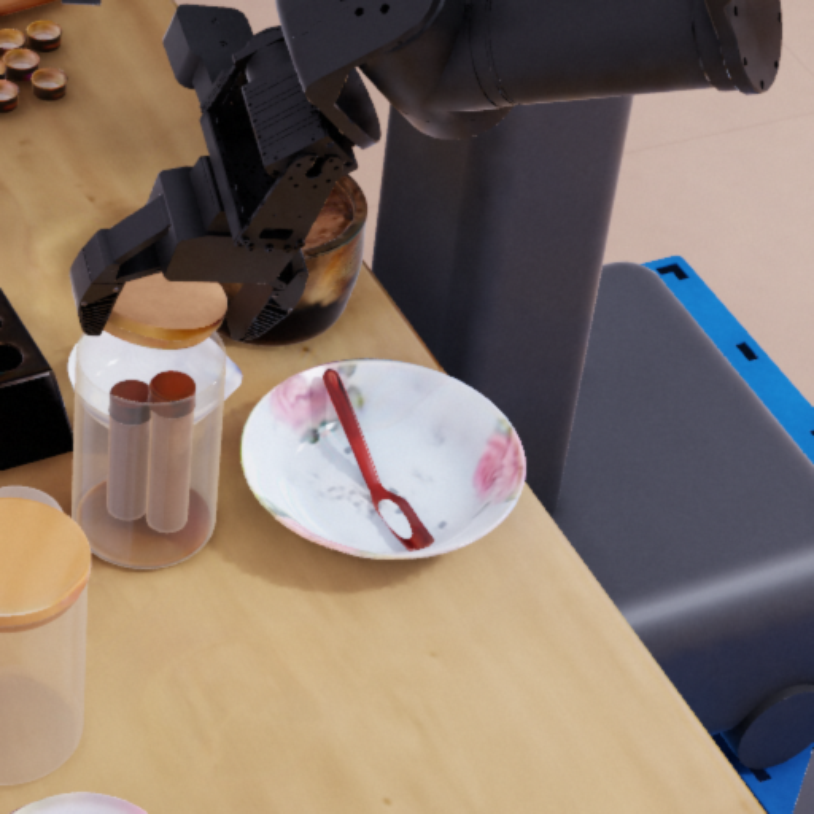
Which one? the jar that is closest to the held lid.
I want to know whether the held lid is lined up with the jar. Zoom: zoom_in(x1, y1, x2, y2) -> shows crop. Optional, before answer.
zoom_in(20, 120, 340, 440)
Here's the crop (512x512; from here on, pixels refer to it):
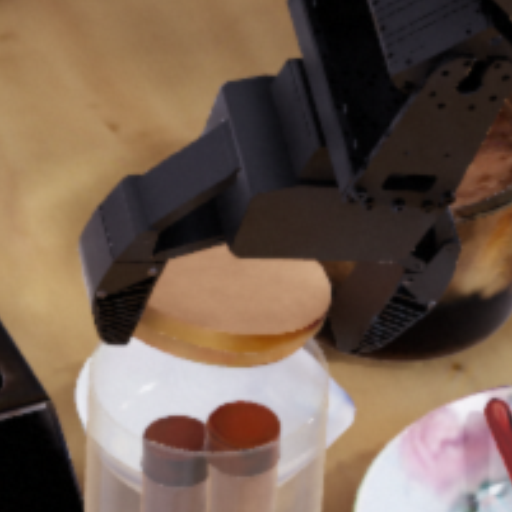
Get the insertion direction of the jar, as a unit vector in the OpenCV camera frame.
[-0.10, 0.74, 0.66]
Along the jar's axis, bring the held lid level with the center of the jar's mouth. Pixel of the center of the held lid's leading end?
[195, 356]
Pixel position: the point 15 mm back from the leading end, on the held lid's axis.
[207, 274]
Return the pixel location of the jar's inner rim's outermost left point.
[91, 369]
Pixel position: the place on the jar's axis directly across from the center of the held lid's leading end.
[212, 323]
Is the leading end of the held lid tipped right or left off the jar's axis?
Left
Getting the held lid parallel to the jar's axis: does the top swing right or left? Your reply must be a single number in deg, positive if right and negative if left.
-12.4
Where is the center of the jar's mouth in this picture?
[209, 374]
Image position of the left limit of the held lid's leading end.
[88, 279]
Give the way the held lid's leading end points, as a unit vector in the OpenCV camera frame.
[-0.30, 0.81, 0.50]
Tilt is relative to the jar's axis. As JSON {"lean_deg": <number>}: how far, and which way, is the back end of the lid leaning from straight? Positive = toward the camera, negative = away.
{"lean_deg": -9.4}
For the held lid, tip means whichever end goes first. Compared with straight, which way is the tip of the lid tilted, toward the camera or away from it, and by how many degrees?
Toward the camera, 9.4°
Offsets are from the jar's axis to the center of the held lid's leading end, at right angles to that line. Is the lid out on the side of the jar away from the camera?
Yes
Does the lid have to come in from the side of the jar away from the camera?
Yes
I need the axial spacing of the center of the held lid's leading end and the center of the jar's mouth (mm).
27.6
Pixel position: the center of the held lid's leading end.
[197, 305]
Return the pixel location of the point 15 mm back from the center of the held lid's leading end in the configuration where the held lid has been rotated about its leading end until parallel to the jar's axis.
[199, 276]
